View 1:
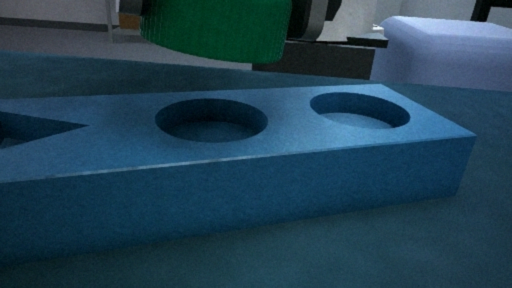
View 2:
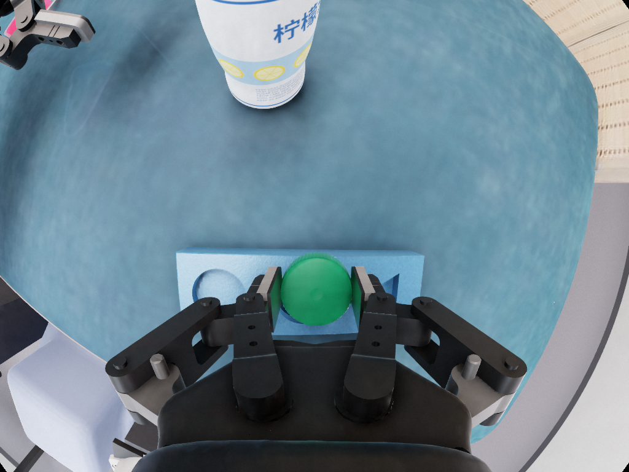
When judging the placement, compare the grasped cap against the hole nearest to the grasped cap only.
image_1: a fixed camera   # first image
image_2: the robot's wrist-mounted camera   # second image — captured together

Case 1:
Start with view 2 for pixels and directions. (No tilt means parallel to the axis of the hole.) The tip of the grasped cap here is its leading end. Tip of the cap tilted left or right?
Right

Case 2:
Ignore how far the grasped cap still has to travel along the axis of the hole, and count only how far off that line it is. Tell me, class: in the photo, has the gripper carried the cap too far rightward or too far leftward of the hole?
It has carried it too far rightward.

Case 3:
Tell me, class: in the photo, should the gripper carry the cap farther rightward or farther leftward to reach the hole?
It should carry it farther leftward.

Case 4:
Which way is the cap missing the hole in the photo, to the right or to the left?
It's missing it to the right.

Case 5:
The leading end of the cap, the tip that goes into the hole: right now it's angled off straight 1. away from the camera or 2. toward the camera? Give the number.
1

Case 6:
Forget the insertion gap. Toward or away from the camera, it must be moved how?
Away from the camera

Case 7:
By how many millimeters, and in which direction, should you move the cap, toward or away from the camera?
17.0 mm away from the camera
